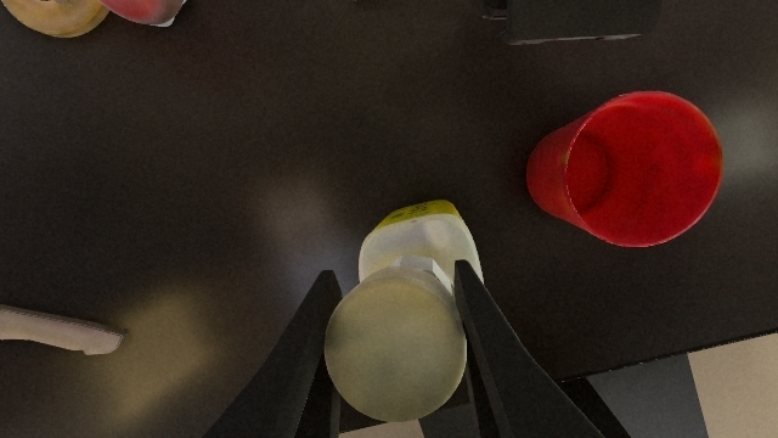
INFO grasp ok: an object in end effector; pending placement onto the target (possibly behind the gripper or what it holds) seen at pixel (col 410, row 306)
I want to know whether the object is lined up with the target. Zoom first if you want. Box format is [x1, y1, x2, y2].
[320, 218, 540, 438]
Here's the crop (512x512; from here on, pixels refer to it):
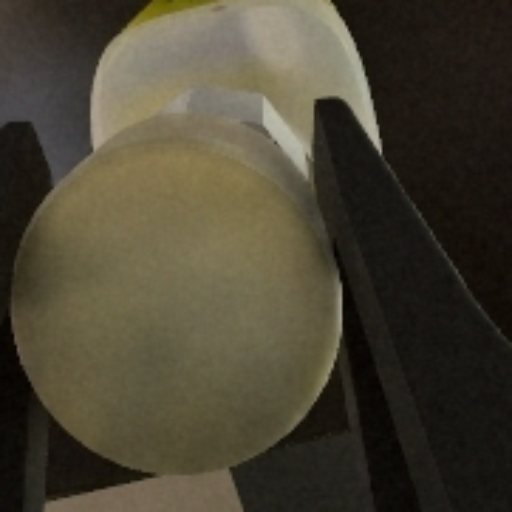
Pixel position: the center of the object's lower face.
(188, 249)
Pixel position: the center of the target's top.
(210, 206)
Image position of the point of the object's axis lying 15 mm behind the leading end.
(177, 291)
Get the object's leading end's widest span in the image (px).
276
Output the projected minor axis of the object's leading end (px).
268
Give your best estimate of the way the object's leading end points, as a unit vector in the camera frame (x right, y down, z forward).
[0.11, 0.01, 0.99]
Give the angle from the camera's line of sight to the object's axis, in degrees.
17
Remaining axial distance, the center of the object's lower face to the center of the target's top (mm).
15.7 mm
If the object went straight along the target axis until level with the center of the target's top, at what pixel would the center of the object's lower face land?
(197, 202)
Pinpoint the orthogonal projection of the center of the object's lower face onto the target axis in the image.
(203, 254)
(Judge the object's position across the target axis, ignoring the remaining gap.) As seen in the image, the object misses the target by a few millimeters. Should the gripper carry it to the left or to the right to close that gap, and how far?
To the right, 1.9 mm
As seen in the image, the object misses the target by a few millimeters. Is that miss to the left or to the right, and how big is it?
To the left, 1.9 mm
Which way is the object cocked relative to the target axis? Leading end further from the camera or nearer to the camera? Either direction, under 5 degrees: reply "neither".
further
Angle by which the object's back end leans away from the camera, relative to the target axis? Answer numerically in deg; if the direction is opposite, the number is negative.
-8
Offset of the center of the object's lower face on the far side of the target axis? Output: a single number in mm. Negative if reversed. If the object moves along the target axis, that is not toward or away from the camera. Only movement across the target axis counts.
-0.3
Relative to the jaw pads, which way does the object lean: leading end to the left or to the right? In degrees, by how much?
2 degrees right
